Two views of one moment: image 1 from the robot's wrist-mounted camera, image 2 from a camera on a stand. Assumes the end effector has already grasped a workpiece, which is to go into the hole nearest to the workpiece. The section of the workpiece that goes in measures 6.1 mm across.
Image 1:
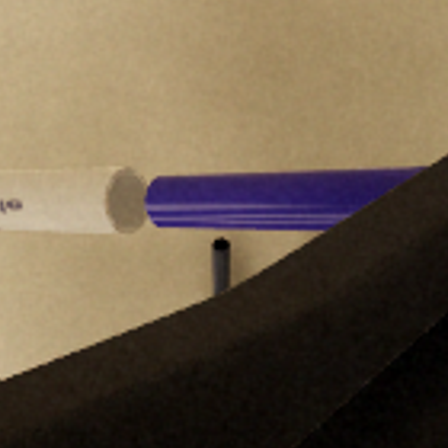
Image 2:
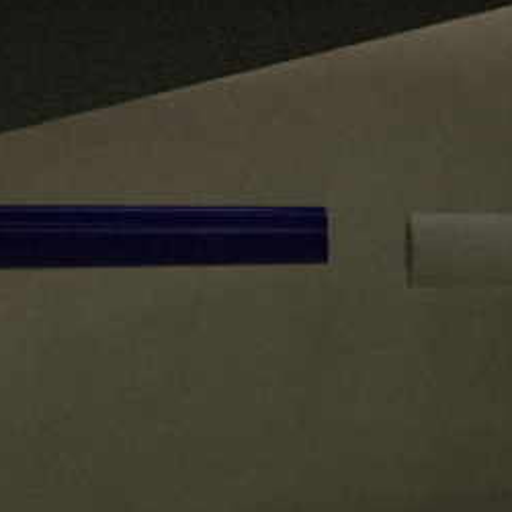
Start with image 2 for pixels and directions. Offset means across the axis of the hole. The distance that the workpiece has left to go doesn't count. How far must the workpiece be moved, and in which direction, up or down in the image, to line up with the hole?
1.7 mm down
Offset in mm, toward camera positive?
3.0 mm
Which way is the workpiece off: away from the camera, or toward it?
toward
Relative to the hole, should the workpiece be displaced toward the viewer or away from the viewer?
Away from the viewer
